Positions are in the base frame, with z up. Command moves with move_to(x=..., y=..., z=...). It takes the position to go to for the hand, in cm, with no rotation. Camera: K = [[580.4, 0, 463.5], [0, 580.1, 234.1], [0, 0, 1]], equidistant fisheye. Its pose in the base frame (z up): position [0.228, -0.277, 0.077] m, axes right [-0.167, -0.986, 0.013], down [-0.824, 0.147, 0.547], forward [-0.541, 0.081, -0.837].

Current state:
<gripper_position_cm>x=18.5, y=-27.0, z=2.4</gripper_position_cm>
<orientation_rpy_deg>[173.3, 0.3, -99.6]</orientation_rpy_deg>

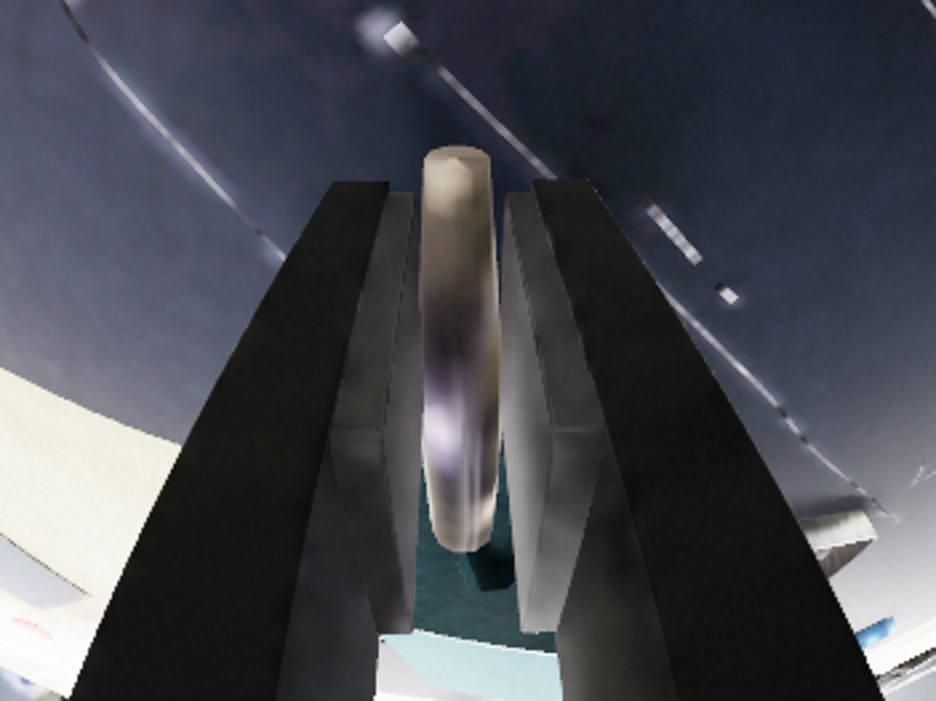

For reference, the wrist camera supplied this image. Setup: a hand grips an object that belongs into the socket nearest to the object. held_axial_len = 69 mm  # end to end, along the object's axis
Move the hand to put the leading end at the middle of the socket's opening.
move_to(x=17.4, y=-27.4, z=2.6)
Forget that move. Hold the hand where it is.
move_to(x=18.5, y=-27.0, z=2.4)
